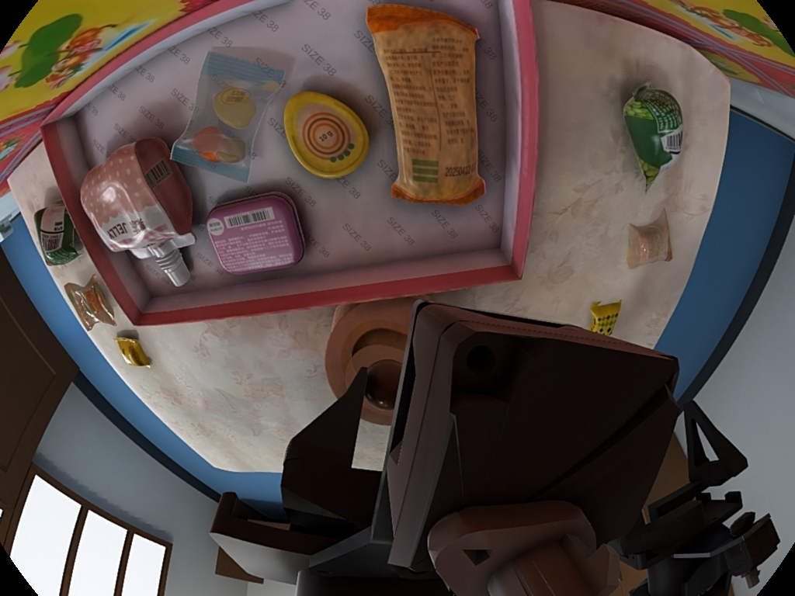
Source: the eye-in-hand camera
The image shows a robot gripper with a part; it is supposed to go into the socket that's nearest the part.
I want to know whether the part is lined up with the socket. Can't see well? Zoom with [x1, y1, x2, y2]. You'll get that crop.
[300, 310, 470, 480]
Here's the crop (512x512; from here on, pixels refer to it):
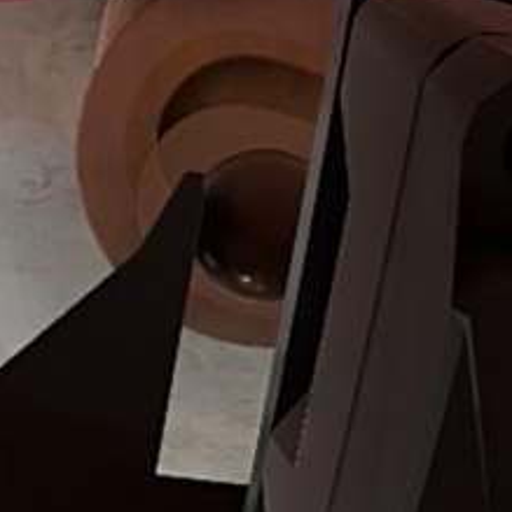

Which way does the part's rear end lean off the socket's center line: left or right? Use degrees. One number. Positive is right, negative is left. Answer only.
-1

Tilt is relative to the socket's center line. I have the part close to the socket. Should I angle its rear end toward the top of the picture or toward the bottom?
Top

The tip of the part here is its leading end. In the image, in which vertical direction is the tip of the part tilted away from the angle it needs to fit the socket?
Up

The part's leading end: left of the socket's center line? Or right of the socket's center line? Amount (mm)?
left, 3.0 mm

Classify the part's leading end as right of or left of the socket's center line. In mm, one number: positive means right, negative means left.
-3.0

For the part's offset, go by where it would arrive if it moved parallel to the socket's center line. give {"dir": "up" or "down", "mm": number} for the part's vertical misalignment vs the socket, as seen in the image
{"dir": "down", "mm": 5.6}

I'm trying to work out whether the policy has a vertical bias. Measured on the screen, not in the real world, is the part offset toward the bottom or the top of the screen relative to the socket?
Bottom
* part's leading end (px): (273, 213)
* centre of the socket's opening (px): (280, 160)
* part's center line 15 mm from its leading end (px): (279, 244)
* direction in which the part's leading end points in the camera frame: [-0.08, -0.10, 0.99]

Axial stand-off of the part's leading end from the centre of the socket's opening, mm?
Can't tell exactly when looking along the axis: about 14 to 35 mm. A look from the side would settle it.
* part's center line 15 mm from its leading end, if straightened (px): (280, 235)
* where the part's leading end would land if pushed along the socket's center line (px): (265, 187)
